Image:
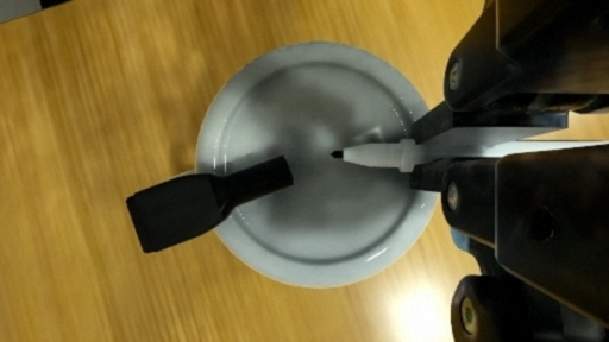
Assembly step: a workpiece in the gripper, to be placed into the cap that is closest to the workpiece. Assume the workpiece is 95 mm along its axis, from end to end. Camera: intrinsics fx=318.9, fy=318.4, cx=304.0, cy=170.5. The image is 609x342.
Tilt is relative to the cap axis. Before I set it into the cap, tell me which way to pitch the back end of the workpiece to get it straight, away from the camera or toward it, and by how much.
Away from the camera by 7.7°
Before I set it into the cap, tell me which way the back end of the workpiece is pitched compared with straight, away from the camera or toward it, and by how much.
Toward the camera by 7.7°
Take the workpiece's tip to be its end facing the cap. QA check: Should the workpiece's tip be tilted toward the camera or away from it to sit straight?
The tip should be tilted 7.7° toward the camera.
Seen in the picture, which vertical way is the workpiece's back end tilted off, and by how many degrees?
Down, 21.5°
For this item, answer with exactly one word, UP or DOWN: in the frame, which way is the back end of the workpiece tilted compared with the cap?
DOWN
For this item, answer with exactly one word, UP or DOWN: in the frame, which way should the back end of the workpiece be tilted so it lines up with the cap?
UP
